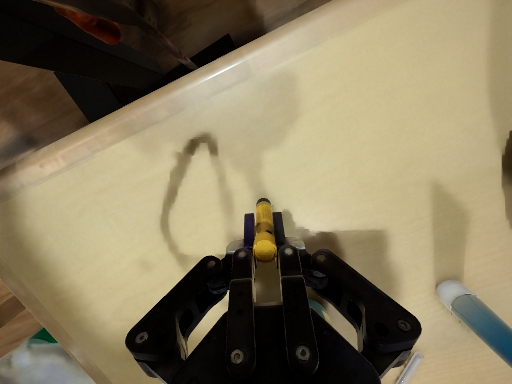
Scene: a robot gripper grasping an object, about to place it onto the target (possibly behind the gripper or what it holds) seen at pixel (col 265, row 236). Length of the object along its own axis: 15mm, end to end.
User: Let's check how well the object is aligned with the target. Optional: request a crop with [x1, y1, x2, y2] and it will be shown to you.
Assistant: [230, 190, 330, 290]
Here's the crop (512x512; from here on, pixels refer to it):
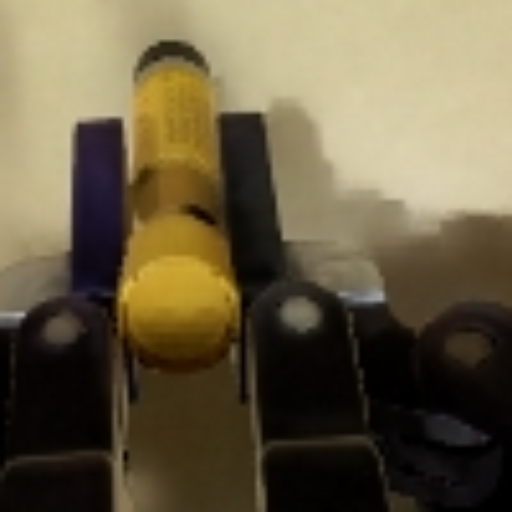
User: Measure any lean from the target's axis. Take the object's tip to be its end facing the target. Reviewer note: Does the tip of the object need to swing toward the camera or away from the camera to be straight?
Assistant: The tip needs to swing 9° toward the camera.
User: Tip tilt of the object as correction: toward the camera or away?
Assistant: As correction, the tip should be tilted 9° toward the camera.
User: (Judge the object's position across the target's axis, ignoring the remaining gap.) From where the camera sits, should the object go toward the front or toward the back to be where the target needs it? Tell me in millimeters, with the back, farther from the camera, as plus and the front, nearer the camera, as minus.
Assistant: +3.1 mm
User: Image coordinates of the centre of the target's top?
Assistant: [181, 239]
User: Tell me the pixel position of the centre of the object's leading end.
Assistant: [177, 269]
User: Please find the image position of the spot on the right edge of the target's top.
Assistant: [222, 237]
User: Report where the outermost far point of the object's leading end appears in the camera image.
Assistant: [179, 323]
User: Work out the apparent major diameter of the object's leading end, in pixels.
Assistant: 115 px
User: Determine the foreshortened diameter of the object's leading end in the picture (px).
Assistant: 109 px
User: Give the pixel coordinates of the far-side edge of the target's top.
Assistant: [183, 275]
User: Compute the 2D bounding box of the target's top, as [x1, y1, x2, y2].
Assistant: [141, 203, 221, 275]
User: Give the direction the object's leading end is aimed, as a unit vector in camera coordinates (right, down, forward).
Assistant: [0.03, -0.17, 0.99]
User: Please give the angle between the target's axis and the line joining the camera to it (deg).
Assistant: 29 degrees
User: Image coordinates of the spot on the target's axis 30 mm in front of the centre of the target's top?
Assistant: [188, 361]
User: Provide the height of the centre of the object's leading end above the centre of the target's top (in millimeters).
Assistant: 13.6 mm
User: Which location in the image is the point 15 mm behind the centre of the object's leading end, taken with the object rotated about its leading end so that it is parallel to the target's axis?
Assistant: [180, 333]
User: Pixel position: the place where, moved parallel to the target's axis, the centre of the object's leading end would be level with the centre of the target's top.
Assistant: [174, 220]
